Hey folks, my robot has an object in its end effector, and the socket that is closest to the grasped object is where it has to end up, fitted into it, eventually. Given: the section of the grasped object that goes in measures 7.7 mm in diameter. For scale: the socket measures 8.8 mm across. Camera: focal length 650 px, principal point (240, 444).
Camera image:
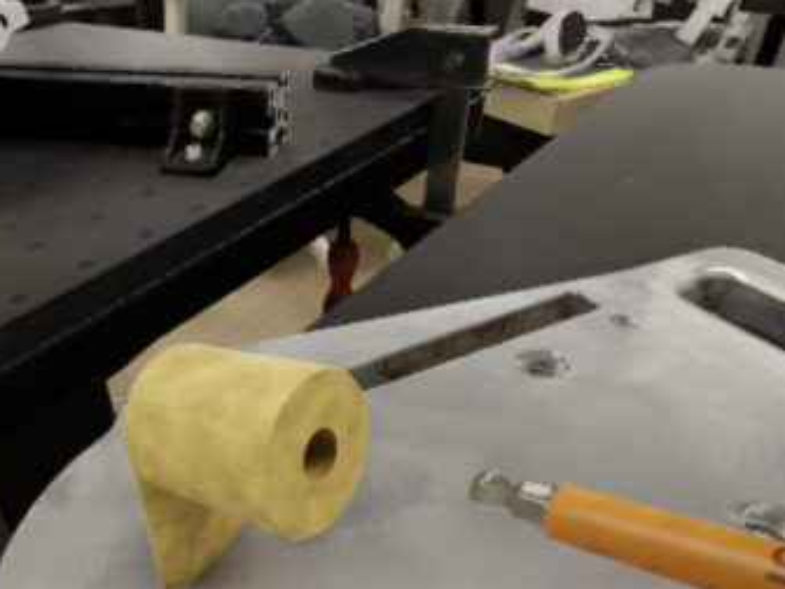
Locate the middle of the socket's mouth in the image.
(320, 455)
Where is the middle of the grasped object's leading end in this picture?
(475, 486)
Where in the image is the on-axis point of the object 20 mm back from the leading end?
(624, 531)
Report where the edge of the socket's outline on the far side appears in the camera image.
(335, 459)
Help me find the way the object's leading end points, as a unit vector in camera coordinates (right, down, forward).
[-0.66, -0.23, 0.71]
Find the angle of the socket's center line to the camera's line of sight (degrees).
56
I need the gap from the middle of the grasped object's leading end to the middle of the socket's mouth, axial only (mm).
21.5
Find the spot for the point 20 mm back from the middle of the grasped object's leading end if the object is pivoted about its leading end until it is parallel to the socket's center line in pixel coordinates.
(628, 527)
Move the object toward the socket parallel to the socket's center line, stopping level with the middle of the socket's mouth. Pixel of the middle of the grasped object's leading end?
(352, 454)
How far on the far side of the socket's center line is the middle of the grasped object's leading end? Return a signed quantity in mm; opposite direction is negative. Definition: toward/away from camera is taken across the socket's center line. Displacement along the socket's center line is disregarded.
9.0
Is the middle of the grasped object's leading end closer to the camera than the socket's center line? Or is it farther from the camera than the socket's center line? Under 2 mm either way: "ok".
farther
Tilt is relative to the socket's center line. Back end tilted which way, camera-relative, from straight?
Toward the camera.
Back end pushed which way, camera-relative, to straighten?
Away from the camera.
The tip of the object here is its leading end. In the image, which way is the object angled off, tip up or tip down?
Tip up
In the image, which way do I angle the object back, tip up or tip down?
Tip down
